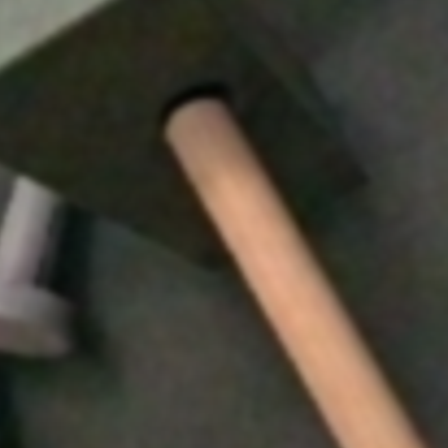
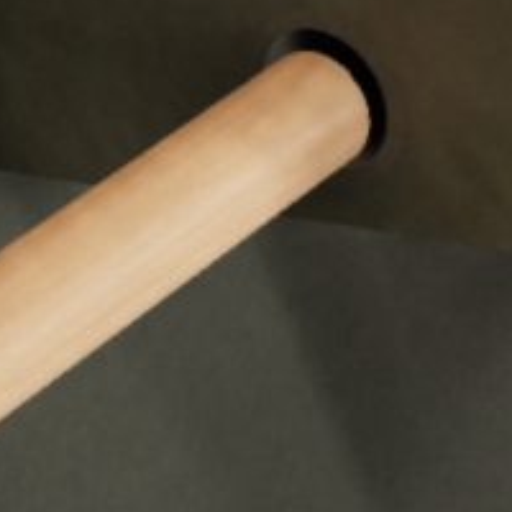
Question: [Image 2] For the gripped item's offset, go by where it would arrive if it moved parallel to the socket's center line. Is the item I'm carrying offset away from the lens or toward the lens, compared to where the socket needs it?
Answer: It's offset toward the lens.
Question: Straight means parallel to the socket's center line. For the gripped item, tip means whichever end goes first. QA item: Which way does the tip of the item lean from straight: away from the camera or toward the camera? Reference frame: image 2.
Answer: The tip leans 3° toward the camera.
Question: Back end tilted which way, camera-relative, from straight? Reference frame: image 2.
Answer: Away from the camera.
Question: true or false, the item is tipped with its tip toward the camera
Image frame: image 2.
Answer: true
